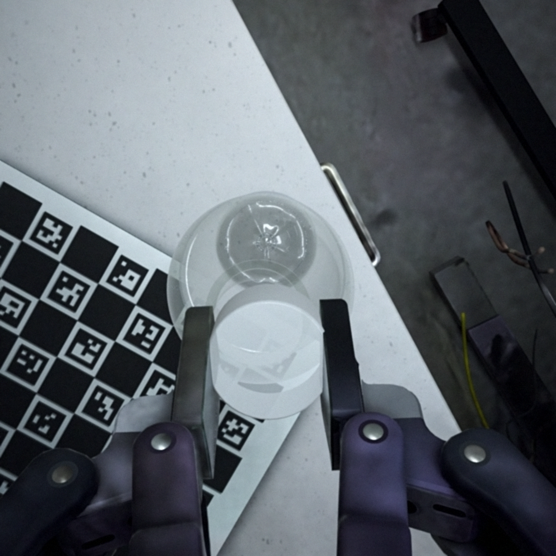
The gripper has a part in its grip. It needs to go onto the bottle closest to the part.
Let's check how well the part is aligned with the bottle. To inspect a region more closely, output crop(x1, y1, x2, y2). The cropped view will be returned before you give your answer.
crop(120, 240, 380, 500)
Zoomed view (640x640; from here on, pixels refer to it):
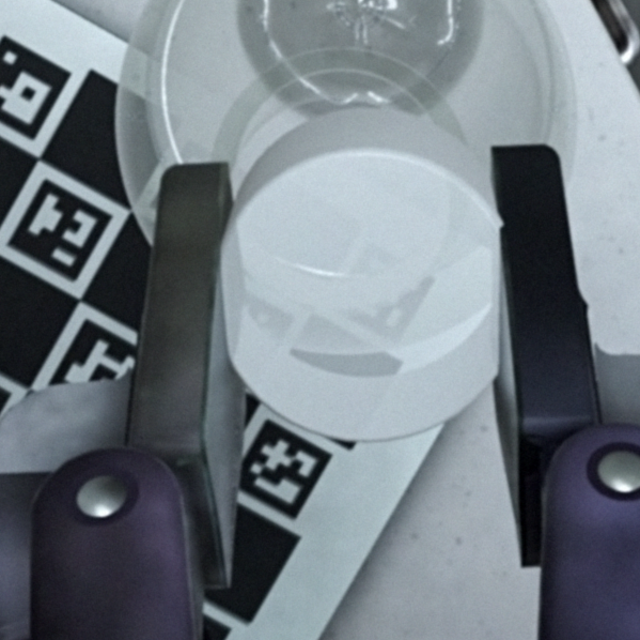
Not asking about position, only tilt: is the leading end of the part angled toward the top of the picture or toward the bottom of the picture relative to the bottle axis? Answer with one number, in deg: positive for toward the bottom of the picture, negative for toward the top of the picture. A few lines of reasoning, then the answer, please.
Leading end at [367, 244]
10 mm back along its center line: [367, 274]
If it were straight, that would be at [367, 267]
The difference has a component of 7.0 px toward the bottom of the picture
At about 9.83 px/mm, that's 7.0 / 9.83 = 0.7 mm
Its tail end leans asin(0.7 / 10) = 4° that way, so its leading end points toward the top of the picture
Answer: -4
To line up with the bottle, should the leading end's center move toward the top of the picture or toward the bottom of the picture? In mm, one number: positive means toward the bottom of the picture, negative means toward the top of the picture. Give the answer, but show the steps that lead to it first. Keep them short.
Leading end at [367, 244], bottle at [340, 180]
Gap along the axis ≈ 32.7 mm
Pushed straight on, it lands at [369, 185]
Its miss has a component of 5.1 px toward the bottom of the picture
Scale that way ≈ 7.87 px/mm
Offset = 5.1 / 7.87 = 0.6 mm
Answer: -0.6
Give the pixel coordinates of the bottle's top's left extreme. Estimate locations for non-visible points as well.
[207, 180]
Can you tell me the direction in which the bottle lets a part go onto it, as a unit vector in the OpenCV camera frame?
[-0.01, -0.13, 0.99]
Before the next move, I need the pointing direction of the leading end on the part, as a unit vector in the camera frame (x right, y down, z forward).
[-0.01, -0.20, 0.98]
